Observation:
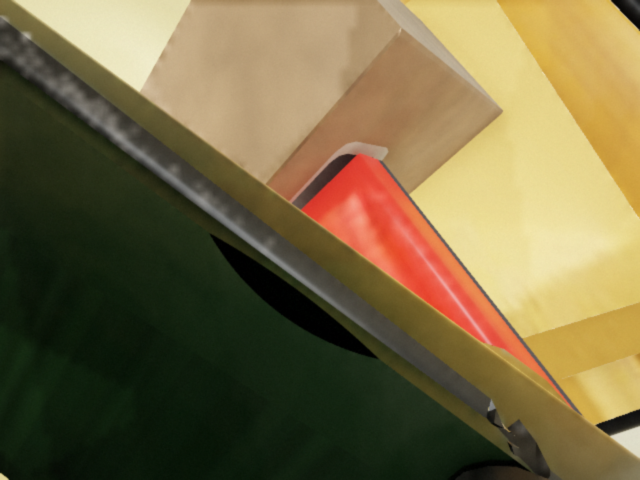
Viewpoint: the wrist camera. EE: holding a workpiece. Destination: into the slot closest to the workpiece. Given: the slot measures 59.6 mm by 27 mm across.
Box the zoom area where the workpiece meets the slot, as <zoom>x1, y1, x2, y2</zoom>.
<zoom>170, 60, 490, 380</zoom>
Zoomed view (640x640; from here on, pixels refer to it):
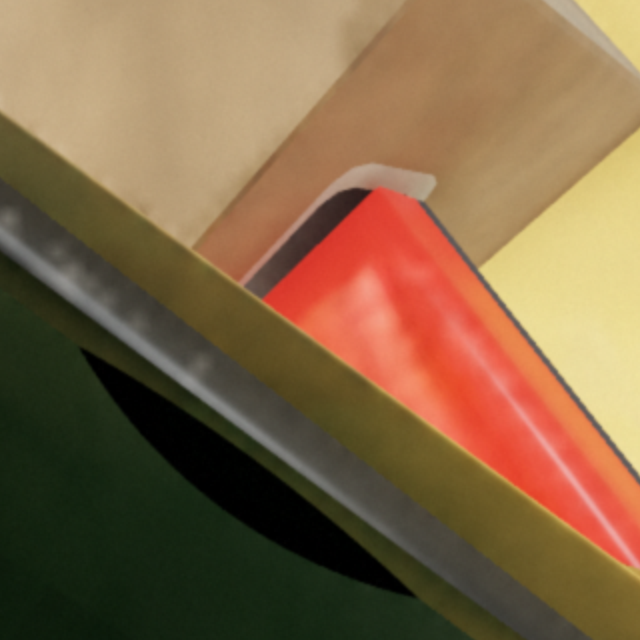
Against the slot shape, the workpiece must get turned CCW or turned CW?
CCW
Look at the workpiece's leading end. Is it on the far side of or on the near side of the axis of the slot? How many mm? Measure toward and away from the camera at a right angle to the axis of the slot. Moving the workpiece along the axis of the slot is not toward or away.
0.6 mm to the near side
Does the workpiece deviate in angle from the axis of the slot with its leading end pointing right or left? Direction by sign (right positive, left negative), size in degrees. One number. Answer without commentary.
1
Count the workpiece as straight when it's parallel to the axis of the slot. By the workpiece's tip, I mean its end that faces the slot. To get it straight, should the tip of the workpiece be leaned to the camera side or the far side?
Lean it 4° to the camera side.
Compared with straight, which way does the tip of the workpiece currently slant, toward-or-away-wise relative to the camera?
Away from the camera
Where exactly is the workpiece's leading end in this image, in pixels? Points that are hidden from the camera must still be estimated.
(284, 305)
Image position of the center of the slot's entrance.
(265, 310)
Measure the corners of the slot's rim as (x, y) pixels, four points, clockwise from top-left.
(339, 185), (421, 197), (214, 398), (117, 418)
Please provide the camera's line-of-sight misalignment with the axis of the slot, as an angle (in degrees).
70
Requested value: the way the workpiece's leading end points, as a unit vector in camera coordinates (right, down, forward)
[-0.52, -0.79, 0.34]
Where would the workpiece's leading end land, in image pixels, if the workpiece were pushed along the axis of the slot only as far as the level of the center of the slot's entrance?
(280, 299)
